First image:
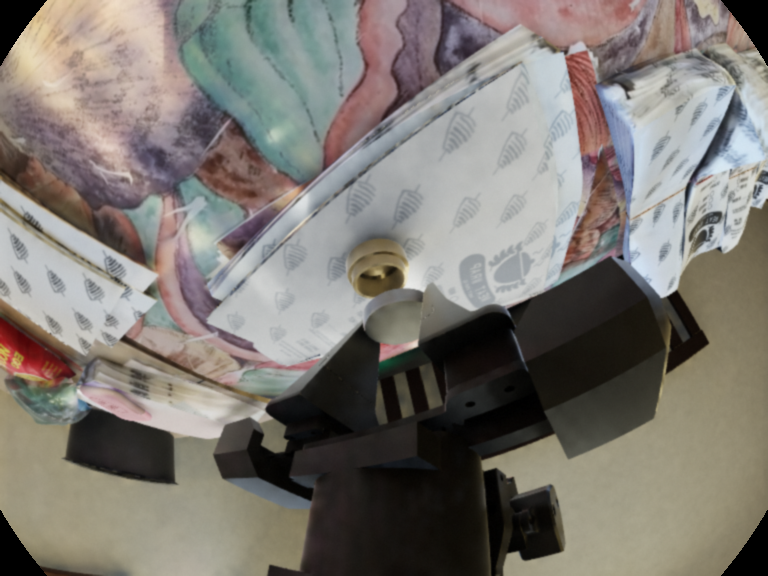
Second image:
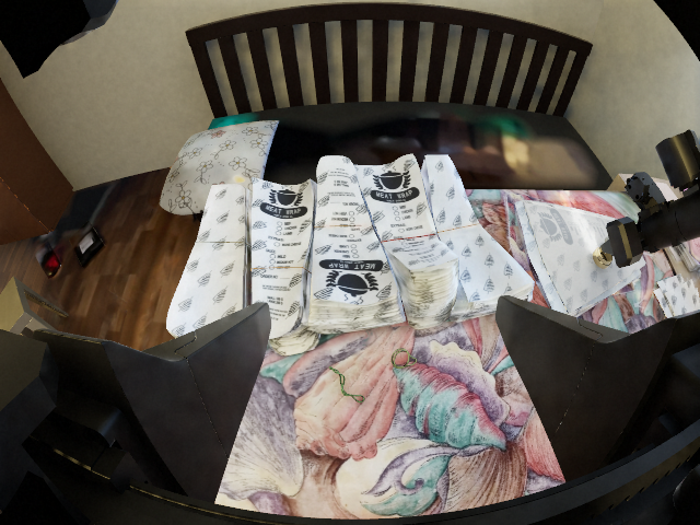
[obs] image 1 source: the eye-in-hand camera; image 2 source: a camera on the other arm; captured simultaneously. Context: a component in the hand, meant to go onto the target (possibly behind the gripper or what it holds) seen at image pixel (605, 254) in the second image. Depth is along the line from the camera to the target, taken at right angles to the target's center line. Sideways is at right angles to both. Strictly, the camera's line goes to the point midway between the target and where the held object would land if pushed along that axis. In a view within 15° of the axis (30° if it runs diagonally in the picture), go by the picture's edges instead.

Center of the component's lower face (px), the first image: (398, 312)
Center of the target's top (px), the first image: (380, 282)
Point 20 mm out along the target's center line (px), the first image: (386, 309)
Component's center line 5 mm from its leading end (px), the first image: (400, 320)
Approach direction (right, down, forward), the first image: [-0.18, -0.78, 0.61]
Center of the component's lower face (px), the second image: (612, 246)
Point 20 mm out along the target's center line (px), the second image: (612, 247)
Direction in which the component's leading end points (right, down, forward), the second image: [0.01, 0.43, 0.90]
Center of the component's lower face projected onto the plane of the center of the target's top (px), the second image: (603, 255)
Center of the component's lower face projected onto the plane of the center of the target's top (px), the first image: (389, 275)
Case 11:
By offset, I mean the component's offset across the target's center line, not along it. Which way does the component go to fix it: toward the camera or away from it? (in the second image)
Away from the camera, 7.2 mm.
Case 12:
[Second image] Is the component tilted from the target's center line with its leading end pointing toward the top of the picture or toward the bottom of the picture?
Up
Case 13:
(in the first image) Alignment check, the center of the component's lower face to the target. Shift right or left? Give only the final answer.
Left
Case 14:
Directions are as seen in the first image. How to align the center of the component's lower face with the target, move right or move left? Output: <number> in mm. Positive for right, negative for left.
-6.1
